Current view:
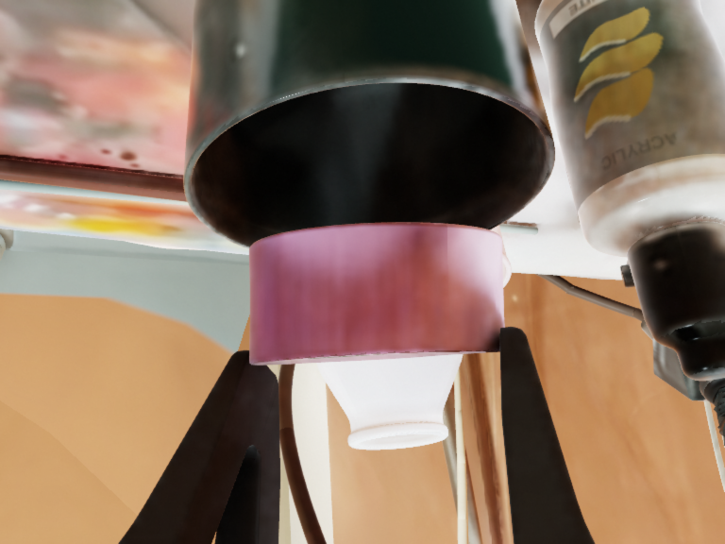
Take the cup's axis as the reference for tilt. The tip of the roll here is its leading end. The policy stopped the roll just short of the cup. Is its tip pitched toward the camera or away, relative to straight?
Its tip is pitched toward the camera.
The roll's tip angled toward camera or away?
toward
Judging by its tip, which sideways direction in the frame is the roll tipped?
Right
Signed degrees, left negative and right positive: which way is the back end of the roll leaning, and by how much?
-3.1°
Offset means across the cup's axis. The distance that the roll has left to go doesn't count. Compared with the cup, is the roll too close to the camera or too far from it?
Too close
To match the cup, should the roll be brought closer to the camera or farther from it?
Farther
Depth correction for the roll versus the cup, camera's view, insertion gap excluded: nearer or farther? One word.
farther
